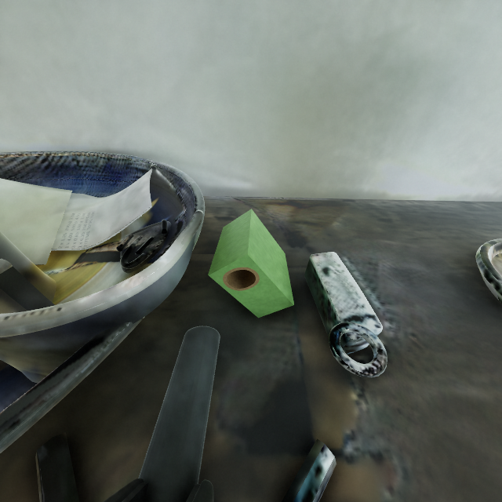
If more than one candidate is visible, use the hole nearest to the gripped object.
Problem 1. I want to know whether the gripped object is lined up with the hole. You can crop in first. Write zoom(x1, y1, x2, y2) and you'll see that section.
zoom(60, 192, 370, 502)
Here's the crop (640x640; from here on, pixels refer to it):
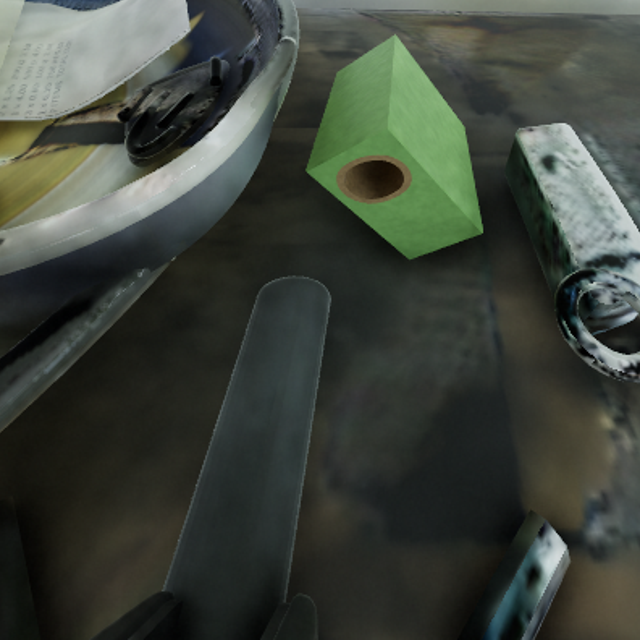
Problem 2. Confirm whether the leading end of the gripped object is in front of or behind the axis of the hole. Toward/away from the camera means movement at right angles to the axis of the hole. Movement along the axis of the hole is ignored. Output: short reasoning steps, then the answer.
Leading end at (297, 287), hole at (373, 180)
Gap along the axis ≈ 28.1 mm
Pushed straight in, it lands at (329, 162)
Its miss has a component of 10.6 px toward the viewer
Scale that way ≈ 3.17 px/mm
Offset = 10.6 / 3.17 = 3.3 mm
So: in front
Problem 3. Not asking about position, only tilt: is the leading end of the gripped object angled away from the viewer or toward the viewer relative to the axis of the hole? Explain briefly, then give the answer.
Leading end at (297, 287)
20 mm back along its center line: (256, 461)
If it were straight, that would be at (252, 460)
The difference has a component of 1.2 px away from the viewer
At about 1.89 px/mm, that's 1.2 / 1.89 = 0.6 mm
Its tail end leans asin(0.6 / 20) = 2° that way, so its leading end points toward the viewer
So: toward
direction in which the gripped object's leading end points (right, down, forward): [0.03, -0.64, 0.77]
